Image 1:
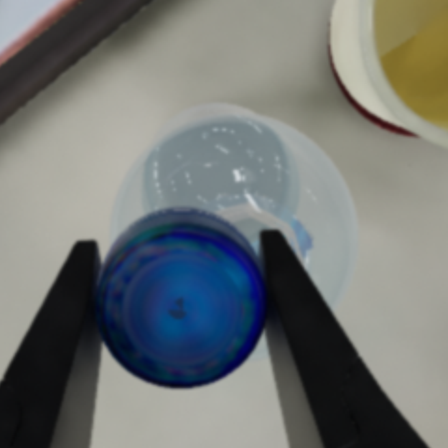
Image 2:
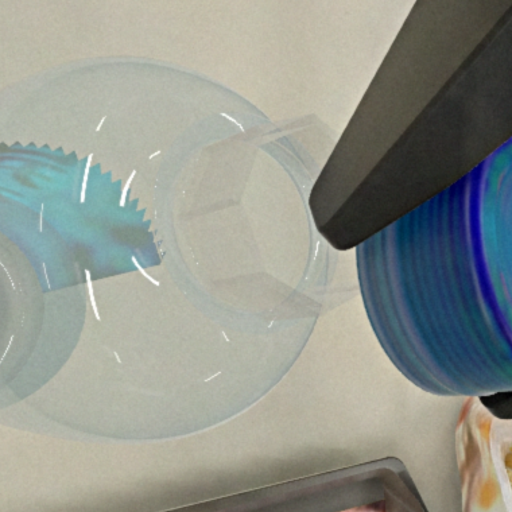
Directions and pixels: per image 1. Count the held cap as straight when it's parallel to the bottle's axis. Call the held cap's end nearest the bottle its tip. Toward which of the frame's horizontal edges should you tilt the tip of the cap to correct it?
Toward the bottom edge

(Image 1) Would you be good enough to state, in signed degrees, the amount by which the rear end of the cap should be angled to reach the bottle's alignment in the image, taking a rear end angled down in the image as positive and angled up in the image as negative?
-3°

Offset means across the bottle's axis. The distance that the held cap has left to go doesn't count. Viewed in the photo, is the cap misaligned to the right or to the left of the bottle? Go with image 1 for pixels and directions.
Left

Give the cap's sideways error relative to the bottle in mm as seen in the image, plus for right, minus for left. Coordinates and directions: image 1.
-13.5 mm

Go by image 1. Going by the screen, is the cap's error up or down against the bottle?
The error is up on the screen.

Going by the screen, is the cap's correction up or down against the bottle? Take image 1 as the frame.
The correction is down on the screen.

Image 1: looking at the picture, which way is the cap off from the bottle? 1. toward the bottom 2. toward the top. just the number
2
